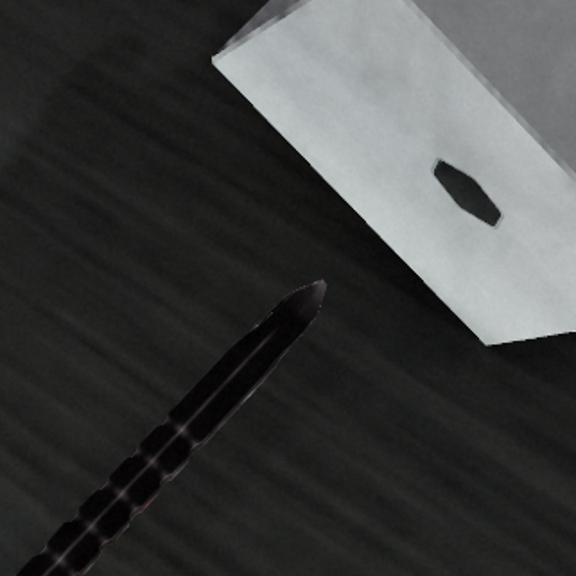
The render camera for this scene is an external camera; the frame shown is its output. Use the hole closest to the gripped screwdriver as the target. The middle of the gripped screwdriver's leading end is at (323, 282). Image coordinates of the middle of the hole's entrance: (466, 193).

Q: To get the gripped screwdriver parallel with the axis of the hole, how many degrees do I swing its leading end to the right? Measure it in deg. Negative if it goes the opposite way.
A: 0

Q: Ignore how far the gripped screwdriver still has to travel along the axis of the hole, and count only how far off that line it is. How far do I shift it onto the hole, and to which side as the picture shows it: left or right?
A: 5.4 mm to the right

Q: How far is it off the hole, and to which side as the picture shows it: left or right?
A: 5.4 mm to the left

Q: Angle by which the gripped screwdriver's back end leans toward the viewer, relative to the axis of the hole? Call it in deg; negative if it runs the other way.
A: +3

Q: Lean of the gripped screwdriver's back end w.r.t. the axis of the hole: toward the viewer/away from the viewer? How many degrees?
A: Toward, 3 degrees

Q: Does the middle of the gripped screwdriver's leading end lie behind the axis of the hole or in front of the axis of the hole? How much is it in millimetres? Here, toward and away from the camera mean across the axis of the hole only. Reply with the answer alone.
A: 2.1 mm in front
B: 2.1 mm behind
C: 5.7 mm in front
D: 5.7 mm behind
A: C

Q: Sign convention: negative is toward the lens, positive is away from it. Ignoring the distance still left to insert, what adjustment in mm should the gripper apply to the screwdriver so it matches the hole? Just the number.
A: 5.7

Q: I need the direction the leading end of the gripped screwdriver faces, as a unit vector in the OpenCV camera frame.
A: [0.63, -0.67, 0.40]

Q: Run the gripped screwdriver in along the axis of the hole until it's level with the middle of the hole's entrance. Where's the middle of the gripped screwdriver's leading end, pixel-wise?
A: (445, 152)

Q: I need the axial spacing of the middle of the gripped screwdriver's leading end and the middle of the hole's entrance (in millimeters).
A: 22.6 mm

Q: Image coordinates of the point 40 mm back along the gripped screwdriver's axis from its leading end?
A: (95, 526)

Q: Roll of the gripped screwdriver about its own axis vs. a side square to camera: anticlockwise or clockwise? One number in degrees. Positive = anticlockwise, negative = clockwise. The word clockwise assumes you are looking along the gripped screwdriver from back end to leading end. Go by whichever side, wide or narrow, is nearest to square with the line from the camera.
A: -9

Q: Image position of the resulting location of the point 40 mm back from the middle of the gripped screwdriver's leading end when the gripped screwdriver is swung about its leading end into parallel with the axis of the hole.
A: (92, 528)

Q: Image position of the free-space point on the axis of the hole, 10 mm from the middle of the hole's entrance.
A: (414, 249)
